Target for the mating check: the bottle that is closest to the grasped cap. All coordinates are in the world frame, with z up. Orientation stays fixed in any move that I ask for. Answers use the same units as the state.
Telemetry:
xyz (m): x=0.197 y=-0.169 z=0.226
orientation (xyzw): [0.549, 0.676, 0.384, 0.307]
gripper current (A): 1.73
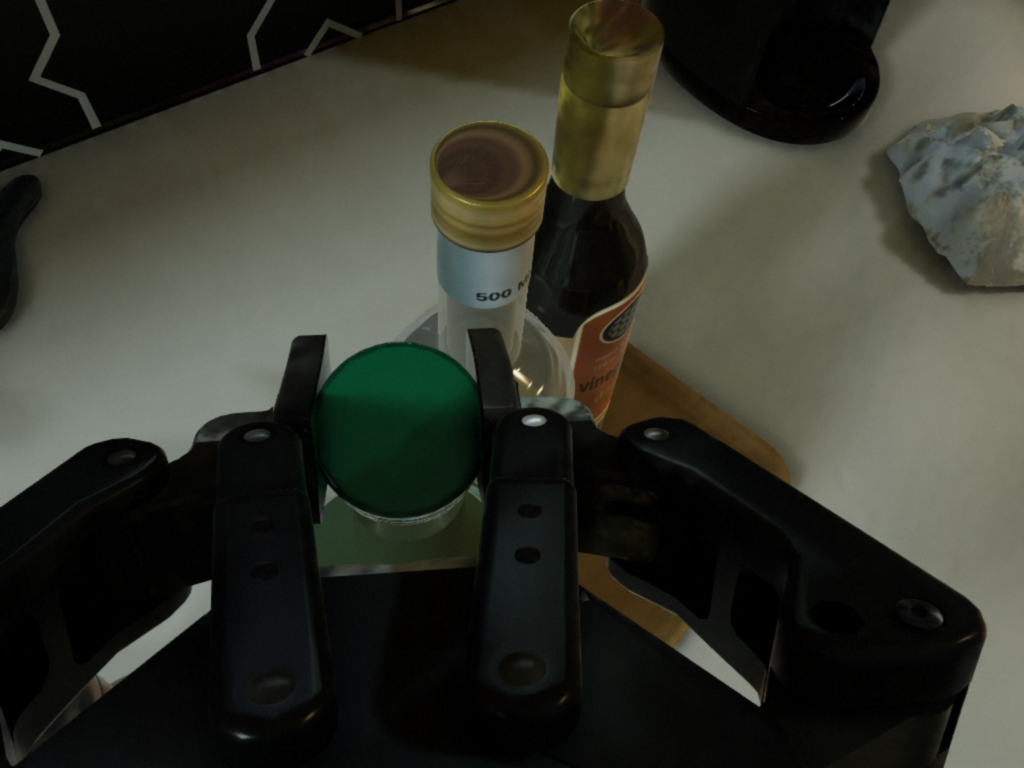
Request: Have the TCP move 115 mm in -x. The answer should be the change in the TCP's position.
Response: x=-0.115 y=0.000 z=0.000
